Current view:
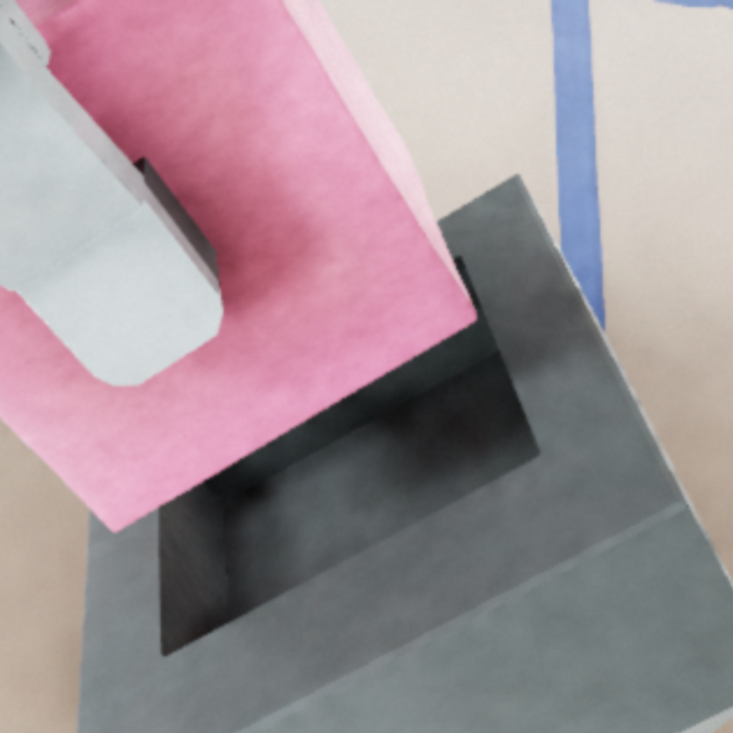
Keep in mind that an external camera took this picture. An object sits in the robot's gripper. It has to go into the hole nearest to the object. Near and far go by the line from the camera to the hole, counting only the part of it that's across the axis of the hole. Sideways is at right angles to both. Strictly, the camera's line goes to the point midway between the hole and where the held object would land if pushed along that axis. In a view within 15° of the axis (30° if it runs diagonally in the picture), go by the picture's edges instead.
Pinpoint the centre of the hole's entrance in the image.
(322, 439)

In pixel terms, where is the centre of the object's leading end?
(273, 328)

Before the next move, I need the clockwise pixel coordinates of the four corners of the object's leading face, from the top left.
(117, 333), (410, 145), (480, 322), (114, 540)

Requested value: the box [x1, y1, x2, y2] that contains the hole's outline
[157, 250, 541, 661]

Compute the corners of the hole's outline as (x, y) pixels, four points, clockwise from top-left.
(157, 429), (461, 250), (541, 454), (159, 661)

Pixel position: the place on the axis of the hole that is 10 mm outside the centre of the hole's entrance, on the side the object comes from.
(288, 394)

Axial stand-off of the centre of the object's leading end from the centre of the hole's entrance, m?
0.0192 m

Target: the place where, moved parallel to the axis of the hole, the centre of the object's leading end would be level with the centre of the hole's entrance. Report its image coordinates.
(340, 418)

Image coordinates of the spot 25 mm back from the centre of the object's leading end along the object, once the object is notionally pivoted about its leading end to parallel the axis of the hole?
(176, 194)

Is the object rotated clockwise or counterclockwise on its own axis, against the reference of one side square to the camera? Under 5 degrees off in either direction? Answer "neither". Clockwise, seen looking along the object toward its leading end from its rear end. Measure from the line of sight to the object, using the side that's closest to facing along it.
clockwise

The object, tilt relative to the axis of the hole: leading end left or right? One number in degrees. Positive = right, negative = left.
+1

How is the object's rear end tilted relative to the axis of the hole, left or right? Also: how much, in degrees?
1 degree left

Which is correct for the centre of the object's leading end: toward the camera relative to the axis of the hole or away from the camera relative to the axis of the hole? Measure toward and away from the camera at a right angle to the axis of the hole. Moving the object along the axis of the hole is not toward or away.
away
